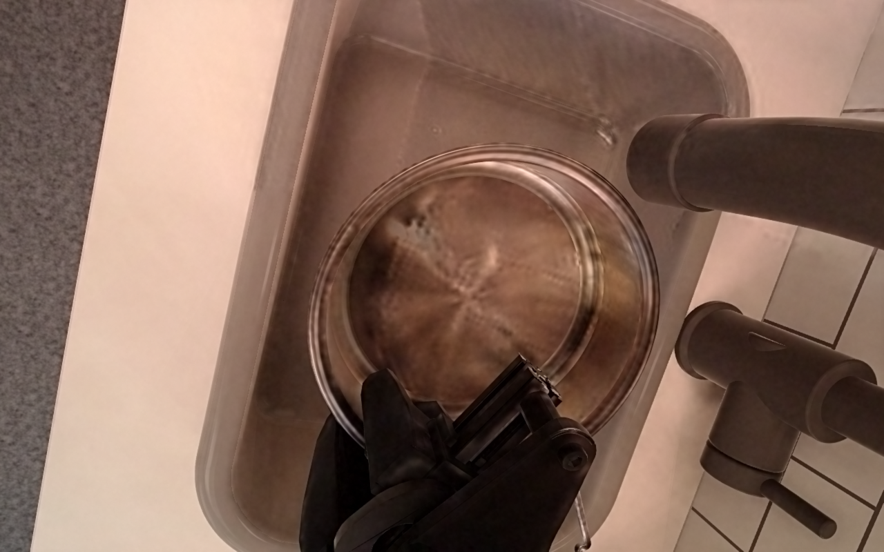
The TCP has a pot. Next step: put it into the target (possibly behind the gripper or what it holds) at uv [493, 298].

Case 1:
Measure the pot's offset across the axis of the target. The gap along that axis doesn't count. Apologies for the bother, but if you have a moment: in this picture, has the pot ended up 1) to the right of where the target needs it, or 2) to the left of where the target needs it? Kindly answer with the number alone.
2
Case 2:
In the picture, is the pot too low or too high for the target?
It's too high in the picture.
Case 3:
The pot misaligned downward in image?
No
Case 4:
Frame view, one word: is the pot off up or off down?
up
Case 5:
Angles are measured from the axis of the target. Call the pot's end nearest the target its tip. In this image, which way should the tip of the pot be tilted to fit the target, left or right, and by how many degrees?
Left, 5.3 degrees
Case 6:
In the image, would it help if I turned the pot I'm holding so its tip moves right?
No
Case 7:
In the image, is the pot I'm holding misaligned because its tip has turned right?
Yes
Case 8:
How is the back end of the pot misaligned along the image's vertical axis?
Tilted down
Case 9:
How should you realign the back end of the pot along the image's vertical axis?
Tilt it up
